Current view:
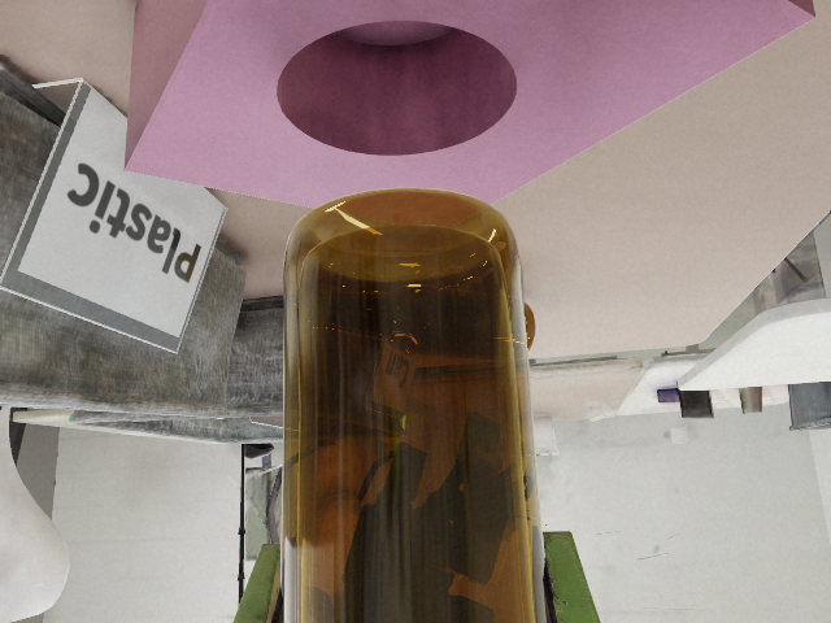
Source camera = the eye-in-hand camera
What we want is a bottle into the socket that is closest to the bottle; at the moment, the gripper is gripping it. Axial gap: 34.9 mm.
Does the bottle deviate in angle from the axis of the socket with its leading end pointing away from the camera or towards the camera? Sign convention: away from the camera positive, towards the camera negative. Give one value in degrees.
0

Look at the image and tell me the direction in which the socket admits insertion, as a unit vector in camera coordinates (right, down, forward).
[-0.05, -0.97, 0.25]

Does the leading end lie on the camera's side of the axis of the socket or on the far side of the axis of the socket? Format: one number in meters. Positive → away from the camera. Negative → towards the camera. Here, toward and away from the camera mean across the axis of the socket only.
-0.0025

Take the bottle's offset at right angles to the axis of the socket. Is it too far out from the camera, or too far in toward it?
Too far in toward the camera, 2.5 mm.

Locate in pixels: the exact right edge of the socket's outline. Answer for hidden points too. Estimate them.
[516, 94]

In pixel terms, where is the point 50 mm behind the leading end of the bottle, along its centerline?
[409, 448]

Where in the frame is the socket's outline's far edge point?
[399, 155]

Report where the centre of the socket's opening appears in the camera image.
[397, 99]

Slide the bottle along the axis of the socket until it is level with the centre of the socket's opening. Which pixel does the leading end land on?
[395, 93]

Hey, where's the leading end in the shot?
[401, 228]
